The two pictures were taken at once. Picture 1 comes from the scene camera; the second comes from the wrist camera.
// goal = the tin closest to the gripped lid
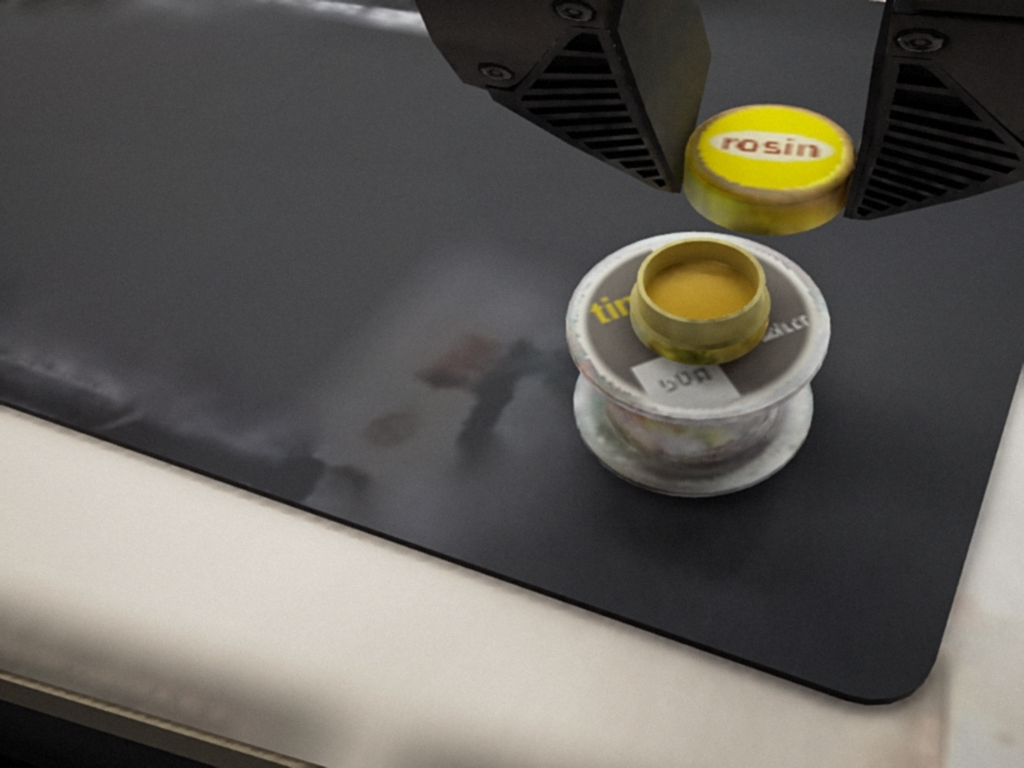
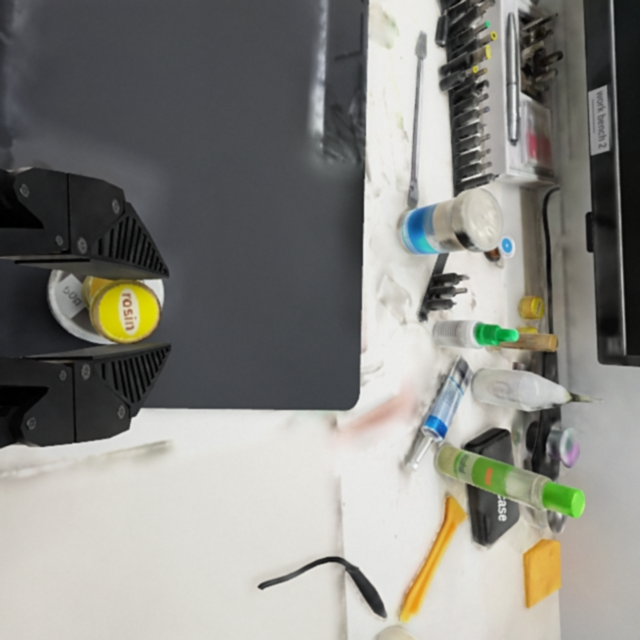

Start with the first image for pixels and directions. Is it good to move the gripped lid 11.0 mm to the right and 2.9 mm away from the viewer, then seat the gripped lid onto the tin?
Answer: Not yet. That move goes the wrong way. Move the gripped lid 11.0 mm to the left and 2.9 mm away from the viewer. Then push it straight on.
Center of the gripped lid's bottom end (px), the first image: [765, 183]
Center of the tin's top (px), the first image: [700, 278]
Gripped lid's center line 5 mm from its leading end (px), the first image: [768, 160]
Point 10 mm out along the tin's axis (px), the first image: [702, 242]
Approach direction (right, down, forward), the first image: [0.11, 0.65, 0.75]
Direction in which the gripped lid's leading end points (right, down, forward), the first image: [0.10, 0.66, 0.74]
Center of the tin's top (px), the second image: [116, 291]
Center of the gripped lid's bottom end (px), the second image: [124, 311]
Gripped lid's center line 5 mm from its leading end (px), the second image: [127, 311]
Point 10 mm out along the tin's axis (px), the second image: [119, 290]
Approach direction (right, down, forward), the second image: [-0.57, 0.01, 0.82]
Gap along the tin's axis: 27.4 mm
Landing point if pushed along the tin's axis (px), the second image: [114, 313]
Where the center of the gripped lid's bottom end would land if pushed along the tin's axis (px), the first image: [753, 290]
